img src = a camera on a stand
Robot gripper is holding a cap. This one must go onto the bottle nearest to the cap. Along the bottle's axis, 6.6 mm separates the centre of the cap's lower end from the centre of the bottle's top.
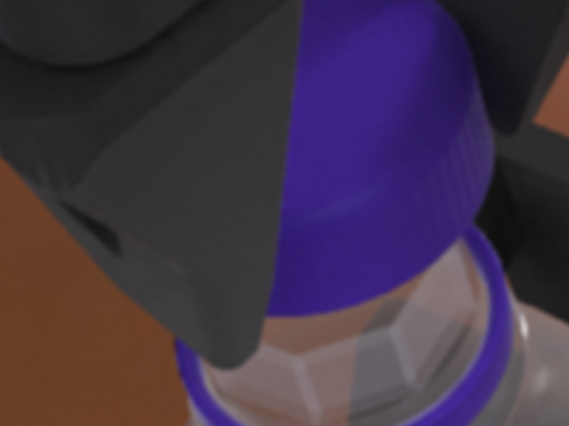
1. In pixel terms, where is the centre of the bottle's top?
(314, 248)

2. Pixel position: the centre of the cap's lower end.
(318, 180)

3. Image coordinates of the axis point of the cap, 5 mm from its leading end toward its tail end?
(303, 139)

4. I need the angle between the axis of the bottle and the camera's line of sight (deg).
39.7°

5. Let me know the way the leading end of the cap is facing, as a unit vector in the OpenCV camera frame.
[0.15, 0.58, 0.80]

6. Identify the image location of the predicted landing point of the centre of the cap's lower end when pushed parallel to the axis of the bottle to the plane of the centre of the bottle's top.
(335, 229)

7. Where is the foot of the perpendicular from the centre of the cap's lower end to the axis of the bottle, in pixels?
(297, 200)

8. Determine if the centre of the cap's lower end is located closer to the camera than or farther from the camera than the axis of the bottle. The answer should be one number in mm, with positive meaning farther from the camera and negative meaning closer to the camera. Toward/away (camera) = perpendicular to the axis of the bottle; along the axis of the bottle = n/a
1.3

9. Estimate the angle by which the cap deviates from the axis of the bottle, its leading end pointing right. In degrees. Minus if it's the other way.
1.1

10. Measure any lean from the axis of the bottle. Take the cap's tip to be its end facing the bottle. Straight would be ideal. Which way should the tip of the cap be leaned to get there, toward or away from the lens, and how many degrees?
Away from the lens, 4.0°
